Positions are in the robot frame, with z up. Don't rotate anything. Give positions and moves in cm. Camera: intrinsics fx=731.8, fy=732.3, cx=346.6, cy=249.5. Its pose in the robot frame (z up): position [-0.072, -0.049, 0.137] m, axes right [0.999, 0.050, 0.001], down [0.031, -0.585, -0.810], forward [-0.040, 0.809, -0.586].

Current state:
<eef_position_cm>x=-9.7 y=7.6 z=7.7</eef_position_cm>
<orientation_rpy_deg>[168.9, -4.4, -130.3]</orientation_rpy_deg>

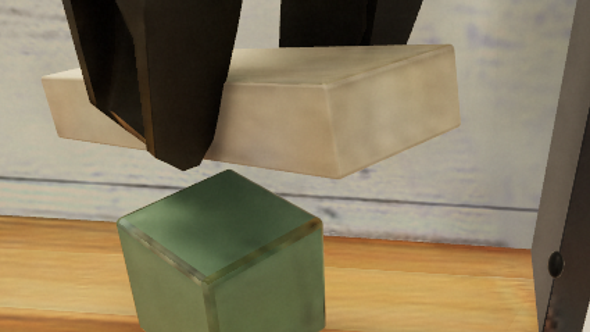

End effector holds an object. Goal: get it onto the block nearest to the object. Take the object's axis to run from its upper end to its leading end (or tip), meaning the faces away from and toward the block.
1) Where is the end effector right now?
x=-9.7 y=7.6 z=7.7
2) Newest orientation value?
[168.9, -4.4, -130.3]
